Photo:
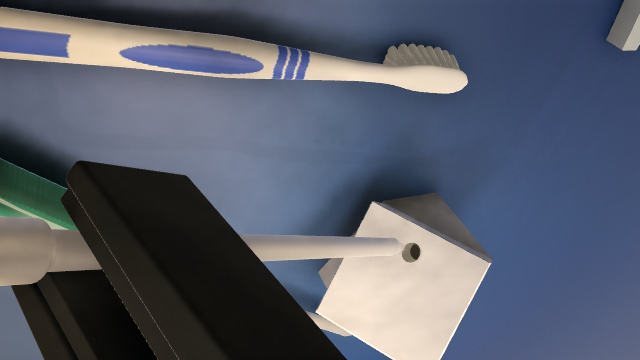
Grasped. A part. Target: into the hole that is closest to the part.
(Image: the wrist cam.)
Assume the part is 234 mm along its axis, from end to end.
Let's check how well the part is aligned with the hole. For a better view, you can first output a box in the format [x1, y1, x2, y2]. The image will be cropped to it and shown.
[360, 190, 460, 290]
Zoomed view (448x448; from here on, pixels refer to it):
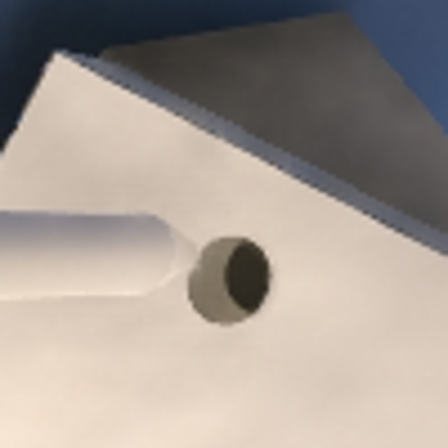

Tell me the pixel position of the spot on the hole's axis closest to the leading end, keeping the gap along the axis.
(215, 283)

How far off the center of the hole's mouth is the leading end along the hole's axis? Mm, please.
Unclear from nearly end-on: roughly 0 to 22 mm. A side view would help.

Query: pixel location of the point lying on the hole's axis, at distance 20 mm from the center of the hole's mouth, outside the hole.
(186, 289)

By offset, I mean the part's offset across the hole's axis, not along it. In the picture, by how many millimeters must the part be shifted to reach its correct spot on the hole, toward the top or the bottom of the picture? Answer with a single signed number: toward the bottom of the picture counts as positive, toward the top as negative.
+2.3 mm

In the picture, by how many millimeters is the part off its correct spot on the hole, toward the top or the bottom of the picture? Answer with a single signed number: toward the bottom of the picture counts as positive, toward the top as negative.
-2.3 mm

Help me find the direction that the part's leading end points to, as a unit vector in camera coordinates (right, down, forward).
[0.50, 0.10, 0.86]

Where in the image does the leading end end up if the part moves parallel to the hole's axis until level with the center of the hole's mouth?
(202, 251)

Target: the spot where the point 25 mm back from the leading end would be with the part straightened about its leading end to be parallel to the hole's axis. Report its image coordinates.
(126, 262)

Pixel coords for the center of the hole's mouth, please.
(228, 280)

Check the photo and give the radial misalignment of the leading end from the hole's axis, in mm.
3.1 mm

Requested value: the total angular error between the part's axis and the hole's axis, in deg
12°
